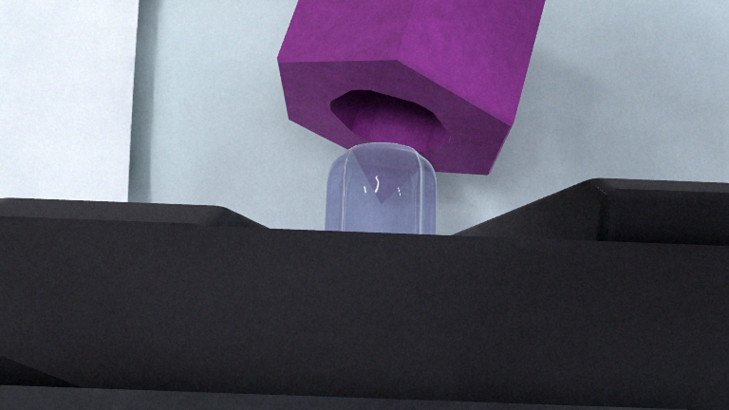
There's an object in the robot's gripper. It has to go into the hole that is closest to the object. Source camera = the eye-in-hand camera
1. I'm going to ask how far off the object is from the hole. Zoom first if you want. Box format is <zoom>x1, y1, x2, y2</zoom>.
<zoom>250, 20, 500, 270</zoom>
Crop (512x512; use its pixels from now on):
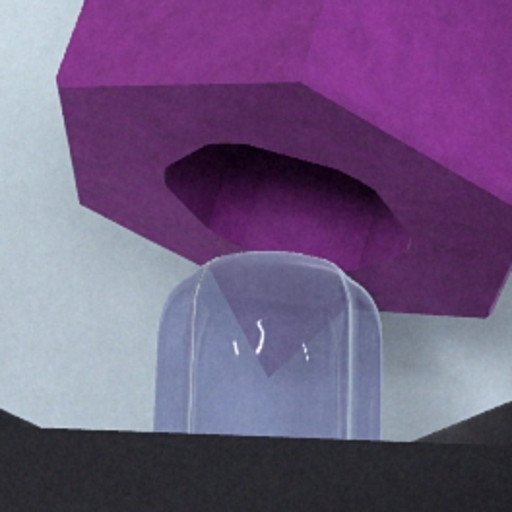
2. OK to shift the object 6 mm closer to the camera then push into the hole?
Not yet. Swing the object's tail end 14° left and 3° farther from the camera, pivoting on its leading end. Then make that move, and push it straight in.
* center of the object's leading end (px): (271, 272)
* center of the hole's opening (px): (286, 210)
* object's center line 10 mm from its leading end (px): (268, 383)
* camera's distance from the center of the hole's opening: 13.1 cm
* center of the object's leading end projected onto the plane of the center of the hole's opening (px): (281, 241)
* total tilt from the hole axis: 15°
